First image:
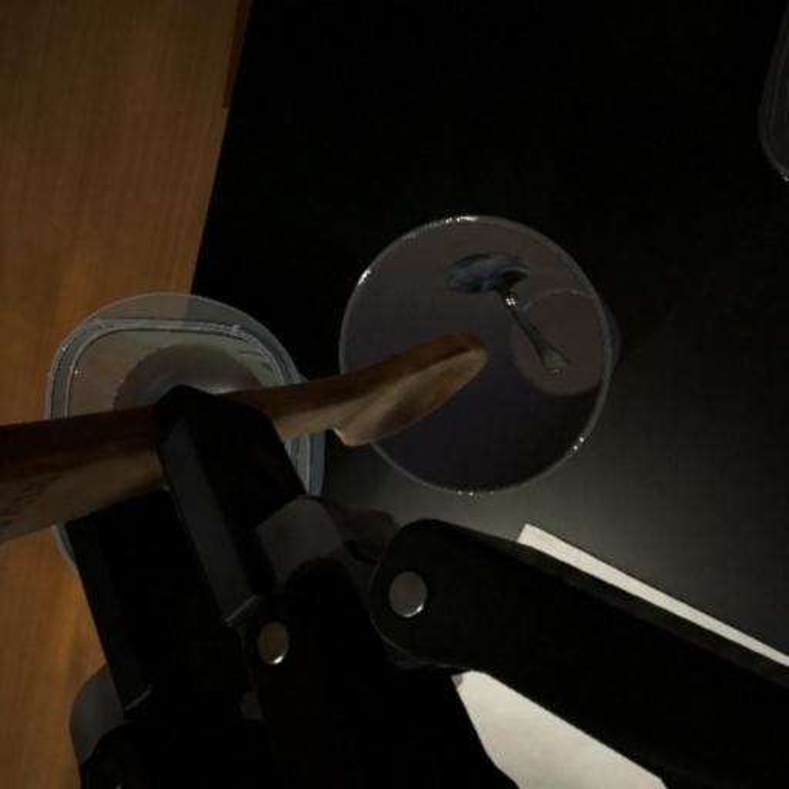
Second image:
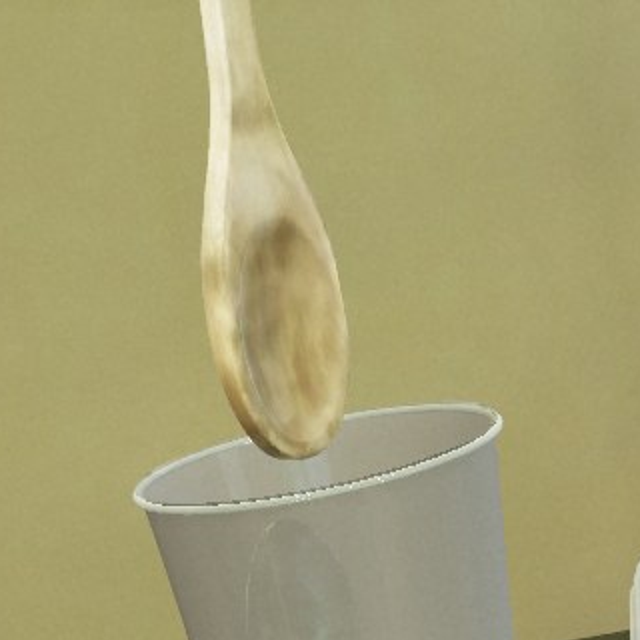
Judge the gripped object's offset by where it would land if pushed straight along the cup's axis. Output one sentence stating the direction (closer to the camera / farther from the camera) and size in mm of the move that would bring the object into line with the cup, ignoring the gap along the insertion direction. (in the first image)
Move it 7.0 mm closer to the camera.
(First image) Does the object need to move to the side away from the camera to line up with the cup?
No
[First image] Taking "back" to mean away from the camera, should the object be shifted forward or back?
forward
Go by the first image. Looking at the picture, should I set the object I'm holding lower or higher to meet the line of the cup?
higher
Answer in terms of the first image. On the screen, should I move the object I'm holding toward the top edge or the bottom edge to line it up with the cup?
top
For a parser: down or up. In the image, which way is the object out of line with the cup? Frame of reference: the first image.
down
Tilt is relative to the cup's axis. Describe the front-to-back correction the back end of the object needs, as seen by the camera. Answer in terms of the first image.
Leaning away from the camera
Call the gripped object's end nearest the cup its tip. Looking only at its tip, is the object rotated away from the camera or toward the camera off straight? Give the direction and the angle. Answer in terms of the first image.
Away from the camera, 4°
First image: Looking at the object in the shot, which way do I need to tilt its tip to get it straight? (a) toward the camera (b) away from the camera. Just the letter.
a
